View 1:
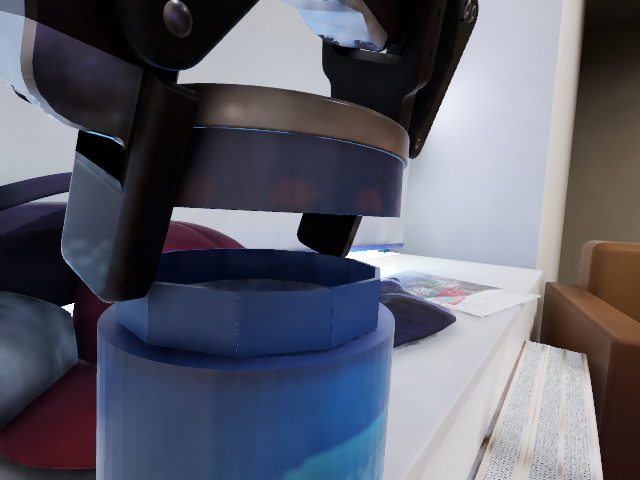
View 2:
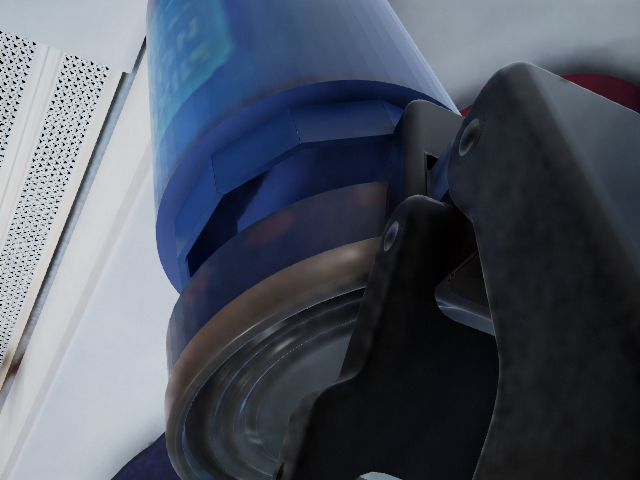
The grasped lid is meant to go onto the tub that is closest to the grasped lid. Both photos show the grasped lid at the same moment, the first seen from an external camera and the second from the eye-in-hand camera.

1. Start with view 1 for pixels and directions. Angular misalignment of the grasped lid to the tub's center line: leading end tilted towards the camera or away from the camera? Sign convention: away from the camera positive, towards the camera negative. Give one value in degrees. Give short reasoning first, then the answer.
If it were straight, the grasped lid would be seen about 90° from end-on
It's seen about 90° from end-on
Its tail end leans 90 - 90 = 0°
Answer: 0

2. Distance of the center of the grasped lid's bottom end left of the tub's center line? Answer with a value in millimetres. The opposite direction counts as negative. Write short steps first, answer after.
Leading end at [265, 211], tub at [262, 261]
Gap along the axis ≈ 13.7 mm
Pushed straight on, it lands at [264, 259]
Its miss has a component of 1.8 px right
Scale that way ≈ 3.64 px/mm
Offset = 1.8 / 3.64 = 0.5 mm
Answer: -0.5

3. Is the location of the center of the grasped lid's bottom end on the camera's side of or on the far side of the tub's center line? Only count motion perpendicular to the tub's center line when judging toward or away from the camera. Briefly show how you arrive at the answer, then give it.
View 1: leading end at [265, 211], tub at [262, 261]
View 2: leading end at [358, 330], tub at [339, 269]
Let g be the gap along the axis, d the offset away from view 1's camera, and s the offset to the right in view 1
s ≈ 0.5 mm
In view 1 it looks 14.0 mm out along the axis: 0.99 g + 0.15 d = 14.0
In view 2 it looks 12.3 mm out along the axis: 0.74 g + 0.67 d + 0.06 s = 12.3
Solving: g = 13.7 mm, d = 3.2 mm
Answer: Far side
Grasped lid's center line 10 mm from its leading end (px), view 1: [267, 175]
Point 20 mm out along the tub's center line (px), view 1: [264, 187]
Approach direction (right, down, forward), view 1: [-0.05, 1.00, 0.08]
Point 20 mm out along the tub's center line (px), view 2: [365, 346]
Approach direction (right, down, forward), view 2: [-0.21, -0.68, 0.71]
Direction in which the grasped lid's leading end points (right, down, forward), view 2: [-0.21, -0.67, 0.71]
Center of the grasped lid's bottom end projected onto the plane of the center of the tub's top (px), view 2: [342, 279]
